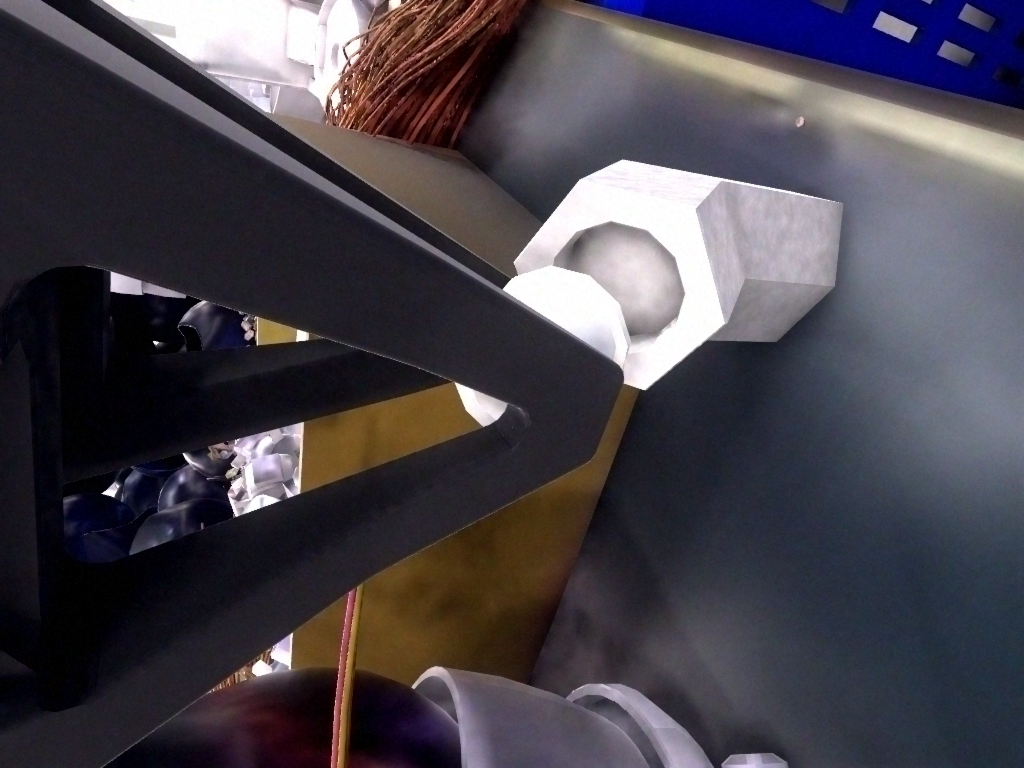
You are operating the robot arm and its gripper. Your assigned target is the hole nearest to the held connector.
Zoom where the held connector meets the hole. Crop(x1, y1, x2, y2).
crop(440, 130, 810, 500)
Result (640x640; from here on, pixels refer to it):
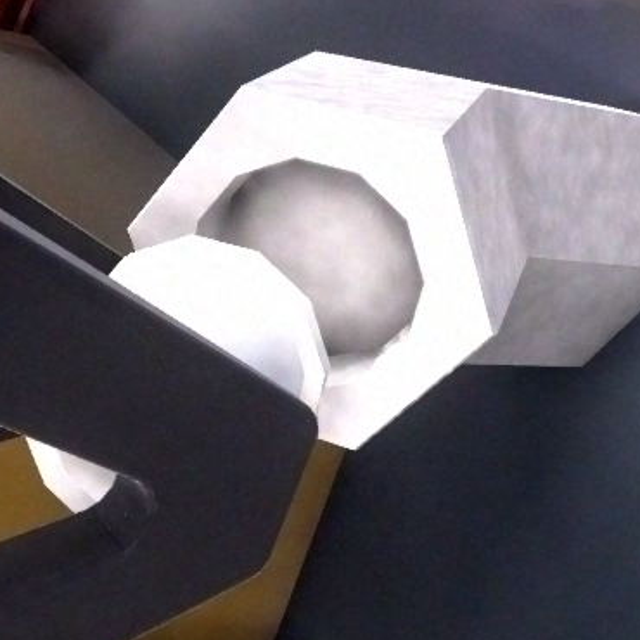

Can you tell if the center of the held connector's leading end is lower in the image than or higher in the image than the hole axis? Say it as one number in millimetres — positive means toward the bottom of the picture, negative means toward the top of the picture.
3

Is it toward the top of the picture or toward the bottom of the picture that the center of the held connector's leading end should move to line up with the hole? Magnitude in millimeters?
Up, 3 mm

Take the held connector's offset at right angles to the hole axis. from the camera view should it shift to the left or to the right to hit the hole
to the right

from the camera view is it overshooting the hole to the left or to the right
to the left

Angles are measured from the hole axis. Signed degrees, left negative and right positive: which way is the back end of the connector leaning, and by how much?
+4°

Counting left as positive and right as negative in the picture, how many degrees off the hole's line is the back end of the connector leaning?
-4°

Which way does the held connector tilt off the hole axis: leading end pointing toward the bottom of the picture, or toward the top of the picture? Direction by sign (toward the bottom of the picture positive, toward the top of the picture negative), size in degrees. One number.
2
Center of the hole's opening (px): (300, 280)
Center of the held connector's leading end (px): (202, 362)
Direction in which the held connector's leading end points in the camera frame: [0.36, -0.40, 0.84]
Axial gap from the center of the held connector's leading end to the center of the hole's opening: 17 mm
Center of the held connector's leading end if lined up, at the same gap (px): (246, 337)
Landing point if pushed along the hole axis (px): (259, 303)
